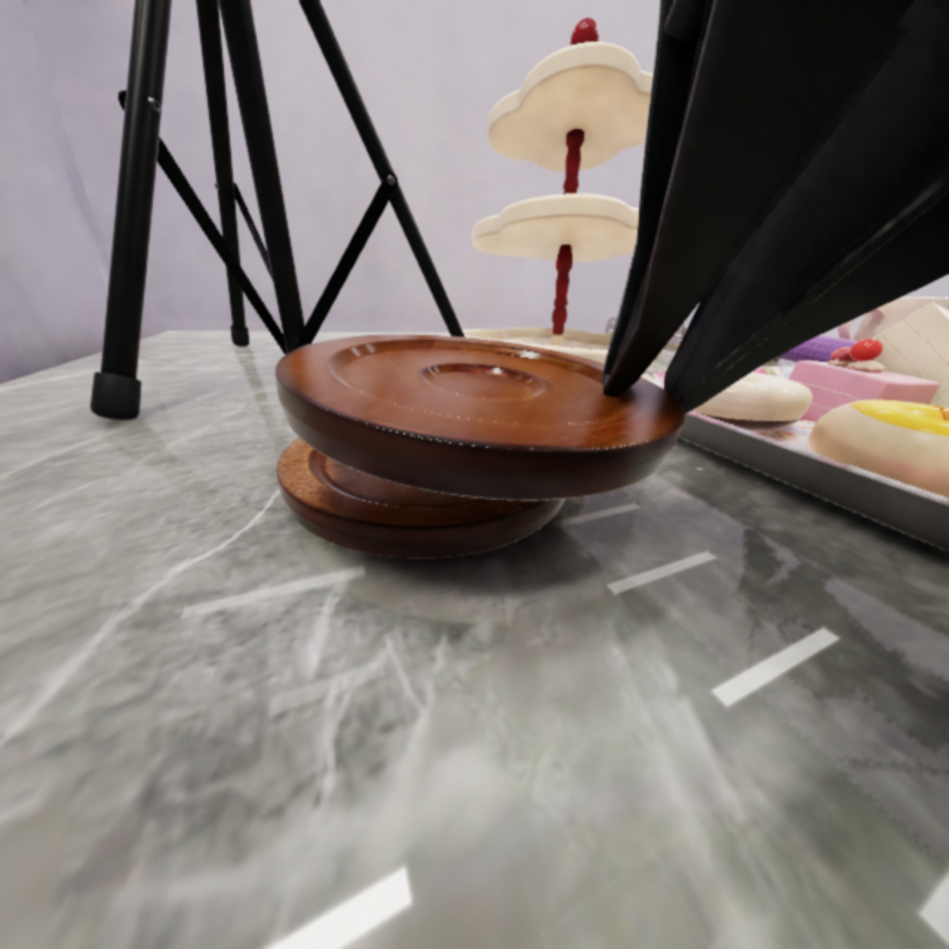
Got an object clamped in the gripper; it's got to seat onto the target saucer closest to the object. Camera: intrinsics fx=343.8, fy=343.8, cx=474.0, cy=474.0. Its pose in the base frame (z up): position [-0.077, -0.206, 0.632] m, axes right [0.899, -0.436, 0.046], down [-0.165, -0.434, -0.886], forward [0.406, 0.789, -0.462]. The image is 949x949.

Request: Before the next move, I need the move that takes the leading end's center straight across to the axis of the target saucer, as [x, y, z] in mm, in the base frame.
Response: [-7.5, 26.0, 0.0]
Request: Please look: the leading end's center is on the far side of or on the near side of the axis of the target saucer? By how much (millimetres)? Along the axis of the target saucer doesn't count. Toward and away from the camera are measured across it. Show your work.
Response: Leading end at (479, 402), target saucer at (431, 446)
Gap along the axis ≈ 24.5 mm
Pushed straight on, it lands at (476, 470)
Its miss has a component of 23.1 px to the near side
Scale that way ≈ 1.1 px/mm
Offset = 23.1 / 1.1 = 21.0 mm
So: Near side, 21.0 mm
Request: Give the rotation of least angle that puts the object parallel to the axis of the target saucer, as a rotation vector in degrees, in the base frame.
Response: [-4, -2, 0]
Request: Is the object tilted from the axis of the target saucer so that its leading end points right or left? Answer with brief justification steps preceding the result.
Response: Leading end at (479, 402)
10 mm back along its center line: (483, 371)
If it were straight, that would be at (481, 370)
The difference has a component of 1.8 px right
At about 3.23 px/mm, that's 1.8 / 3.23 = 0.6 mm
Its tail end leans asin(0.6 / 10) = 3° that way, so its leading end points left
So: Left
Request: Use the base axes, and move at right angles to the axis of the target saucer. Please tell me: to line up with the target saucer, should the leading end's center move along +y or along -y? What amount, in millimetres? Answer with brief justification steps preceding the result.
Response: Move right ≈ -17.1 mm, along [0.92, -0.39, 0.00]
Move to the far side ≈ 20.9 mm, along [0.39, 0.92, 0.00]
y: -17.1 × -0.39 + 20.9 × 0.92 = 25.9 mm
So: +y, 25.9 mm
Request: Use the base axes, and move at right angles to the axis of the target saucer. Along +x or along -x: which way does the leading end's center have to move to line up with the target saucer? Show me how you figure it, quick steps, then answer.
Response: Move right ≈ -17.1 mm, along [0.92, -0.39, 0.00]
Move to the far side ≈ 20.9 mm, along [0.39, 0.92, 0.00]
x: -17.1 × 0.92 + 20.9 × 0.39 = -7.6 mm
So: -x
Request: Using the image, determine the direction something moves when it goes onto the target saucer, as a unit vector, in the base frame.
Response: [0.00, 0.00, -1.00]
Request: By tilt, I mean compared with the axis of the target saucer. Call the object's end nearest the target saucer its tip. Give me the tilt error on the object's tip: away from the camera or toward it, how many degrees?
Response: Away from the camera, 3°
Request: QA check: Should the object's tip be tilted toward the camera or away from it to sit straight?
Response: The tip should be tilted 3° toward the camera.
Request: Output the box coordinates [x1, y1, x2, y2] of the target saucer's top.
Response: [275, 406, 572, 529]
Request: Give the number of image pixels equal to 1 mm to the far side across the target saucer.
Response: 1.0
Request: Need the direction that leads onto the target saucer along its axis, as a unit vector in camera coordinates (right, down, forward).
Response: [-0.05, 0.89, 0.46]
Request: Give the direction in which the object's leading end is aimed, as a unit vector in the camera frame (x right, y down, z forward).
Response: [-0.10, 0.86, 0.50]
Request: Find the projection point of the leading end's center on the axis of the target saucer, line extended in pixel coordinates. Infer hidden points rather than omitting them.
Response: (430, 385)
